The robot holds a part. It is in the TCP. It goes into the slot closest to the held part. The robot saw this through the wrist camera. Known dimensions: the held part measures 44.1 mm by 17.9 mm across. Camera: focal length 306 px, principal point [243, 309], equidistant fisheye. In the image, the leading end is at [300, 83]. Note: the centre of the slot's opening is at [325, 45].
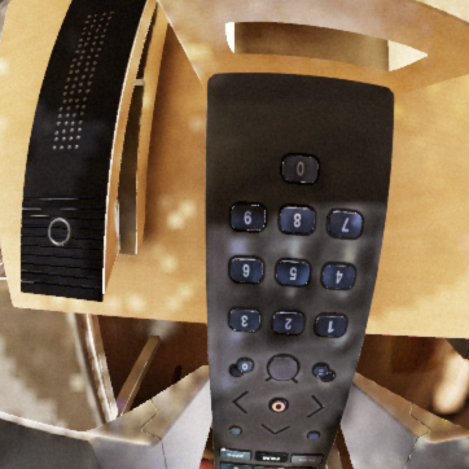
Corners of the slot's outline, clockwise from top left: [224, 21], [431, 53], [392, 72], [228, 53]
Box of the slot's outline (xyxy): [224, 21, 431, 72]
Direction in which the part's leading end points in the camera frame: [0.03, -0.90, -0.43]
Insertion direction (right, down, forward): [0.01, -0.89, -0.45]
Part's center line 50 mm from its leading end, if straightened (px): [294, 266]
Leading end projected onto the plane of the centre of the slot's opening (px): [300, 46]
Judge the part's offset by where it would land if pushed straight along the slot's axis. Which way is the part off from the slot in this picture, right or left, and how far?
Left, 6.1 mm
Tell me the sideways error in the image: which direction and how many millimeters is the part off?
Left, 6.1 mm
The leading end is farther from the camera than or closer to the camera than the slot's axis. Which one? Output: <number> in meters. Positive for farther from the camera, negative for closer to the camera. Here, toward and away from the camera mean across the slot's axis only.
0.0015
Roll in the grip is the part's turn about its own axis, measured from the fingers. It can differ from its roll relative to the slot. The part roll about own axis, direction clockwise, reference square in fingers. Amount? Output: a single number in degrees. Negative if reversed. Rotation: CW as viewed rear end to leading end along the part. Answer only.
-4
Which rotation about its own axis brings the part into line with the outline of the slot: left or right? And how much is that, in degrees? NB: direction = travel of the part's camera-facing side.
Right, 6°
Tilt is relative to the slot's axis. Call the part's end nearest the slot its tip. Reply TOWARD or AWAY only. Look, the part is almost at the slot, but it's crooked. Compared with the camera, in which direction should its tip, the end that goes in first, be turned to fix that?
TOWARD
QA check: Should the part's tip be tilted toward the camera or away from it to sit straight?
The tip should be tilted 2° toward the camera.
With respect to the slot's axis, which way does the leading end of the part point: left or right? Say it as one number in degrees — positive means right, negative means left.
1
